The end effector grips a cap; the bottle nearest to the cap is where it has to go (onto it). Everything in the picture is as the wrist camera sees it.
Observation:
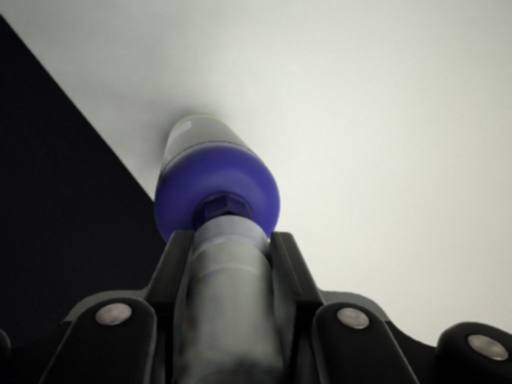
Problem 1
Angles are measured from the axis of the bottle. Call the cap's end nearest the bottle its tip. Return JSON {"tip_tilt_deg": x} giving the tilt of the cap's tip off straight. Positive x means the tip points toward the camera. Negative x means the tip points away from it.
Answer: {"tip_tilt_deg": -3}
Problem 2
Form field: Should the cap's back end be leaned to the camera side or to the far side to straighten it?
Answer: The back end should be leaned 3° to the far side.
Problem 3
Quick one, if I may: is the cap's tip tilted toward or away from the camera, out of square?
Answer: Away
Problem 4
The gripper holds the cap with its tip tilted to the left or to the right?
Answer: The tip is tilted to the right.
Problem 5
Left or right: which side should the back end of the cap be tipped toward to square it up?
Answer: Right
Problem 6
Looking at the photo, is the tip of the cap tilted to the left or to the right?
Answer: To the right.
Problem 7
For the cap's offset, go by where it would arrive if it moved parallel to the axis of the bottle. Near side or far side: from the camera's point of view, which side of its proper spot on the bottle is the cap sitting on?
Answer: Far side
